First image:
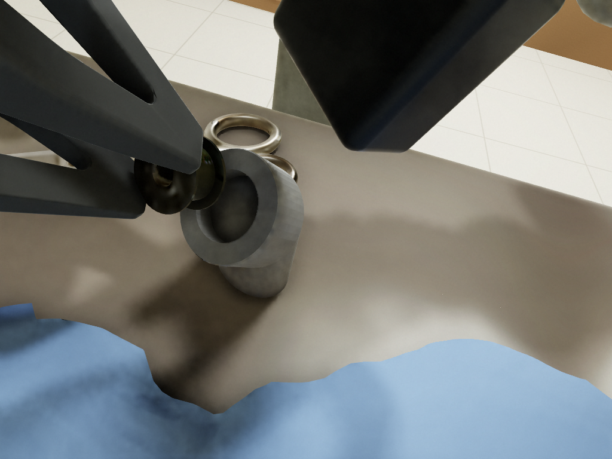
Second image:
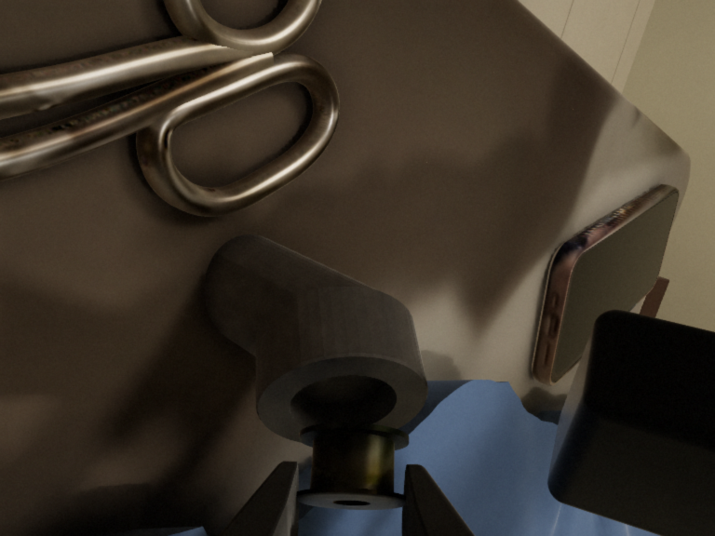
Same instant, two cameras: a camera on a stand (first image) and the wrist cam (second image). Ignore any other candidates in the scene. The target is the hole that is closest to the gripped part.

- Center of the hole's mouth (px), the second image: [343, 405]
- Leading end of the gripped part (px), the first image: [195, 172]
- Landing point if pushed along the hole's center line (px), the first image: [220, 182]
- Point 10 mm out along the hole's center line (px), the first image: [203, 198]

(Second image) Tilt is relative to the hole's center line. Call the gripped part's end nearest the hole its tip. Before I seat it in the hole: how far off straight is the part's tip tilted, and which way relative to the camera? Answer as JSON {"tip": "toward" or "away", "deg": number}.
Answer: {"tip": "toward", "deg": 14}

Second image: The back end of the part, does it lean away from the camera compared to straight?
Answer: Yes

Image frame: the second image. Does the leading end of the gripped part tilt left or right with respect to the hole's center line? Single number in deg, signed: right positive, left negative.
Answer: 9

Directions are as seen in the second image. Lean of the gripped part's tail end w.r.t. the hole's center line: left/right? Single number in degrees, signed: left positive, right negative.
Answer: 9
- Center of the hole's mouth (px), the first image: [225, 205]
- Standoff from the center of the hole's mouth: 11 mm
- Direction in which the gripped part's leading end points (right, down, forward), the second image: [0.04, -0.88, 0.47]
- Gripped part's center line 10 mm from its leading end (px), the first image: [167, 173]
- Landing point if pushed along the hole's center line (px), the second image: [348, 385]
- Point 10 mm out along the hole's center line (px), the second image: [348, 450]
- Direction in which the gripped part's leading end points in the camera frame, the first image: [0.41, -0.16, 0.90]

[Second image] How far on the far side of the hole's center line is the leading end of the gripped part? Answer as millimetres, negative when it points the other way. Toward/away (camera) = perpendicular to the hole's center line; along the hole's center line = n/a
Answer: -8

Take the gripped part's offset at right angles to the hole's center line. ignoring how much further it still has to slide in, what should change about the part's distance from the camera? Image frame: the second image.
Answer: make it farther
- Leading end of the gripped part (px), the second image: [354, 436]
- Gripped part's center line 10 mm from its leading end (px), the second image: [351, 492]

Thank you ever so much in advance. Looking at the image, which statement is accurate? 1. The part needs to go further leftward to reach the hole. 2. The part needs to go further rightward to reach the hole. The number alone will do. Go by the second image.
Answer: 1

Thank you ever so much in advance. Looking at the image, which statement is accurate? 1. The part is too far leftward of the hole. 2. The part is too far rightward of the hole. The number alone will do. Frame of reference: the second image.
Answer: 2
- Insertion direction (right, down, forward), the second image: [-0.11, -0.74, 0.67]
